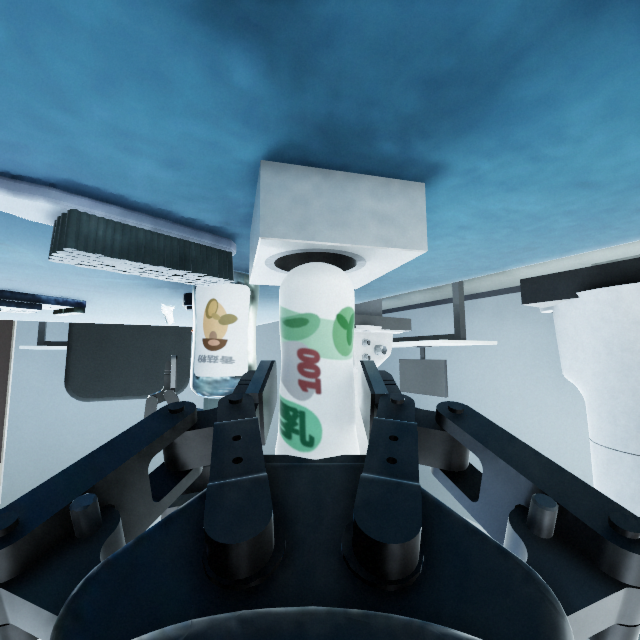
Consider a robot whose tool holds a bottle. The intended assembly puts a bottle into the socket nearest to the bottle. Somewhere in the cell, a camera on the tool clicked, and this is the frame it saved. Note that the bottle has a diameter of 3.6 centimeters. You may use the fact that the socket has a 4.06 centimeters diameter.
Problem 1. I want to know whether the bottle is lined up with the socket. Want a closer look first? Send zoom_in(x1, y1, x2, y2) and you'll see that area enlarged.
zoom_in(90, 170, 400, 480)
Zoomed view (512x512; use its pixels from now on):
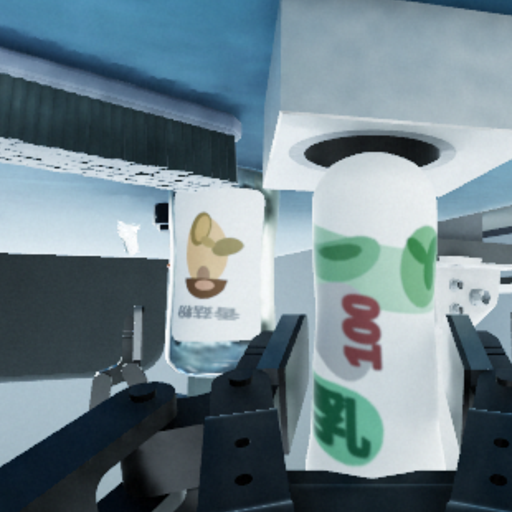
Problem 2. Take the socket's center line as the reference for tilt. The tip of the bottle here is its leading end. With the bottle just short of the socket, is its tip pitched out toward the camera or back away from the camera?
Back away from the camera
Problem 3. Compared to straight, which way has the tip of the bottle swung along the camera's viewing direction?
Away from the camera
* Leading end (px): (374, 164)
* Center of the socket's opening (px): (372, 156)
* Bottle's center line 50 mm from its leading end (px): (375, 333)
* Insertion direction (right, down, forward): [-0.01, -0.99, 0.10]
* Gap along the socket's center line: 2 mm
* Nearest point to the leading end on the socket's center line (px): (372, 164)
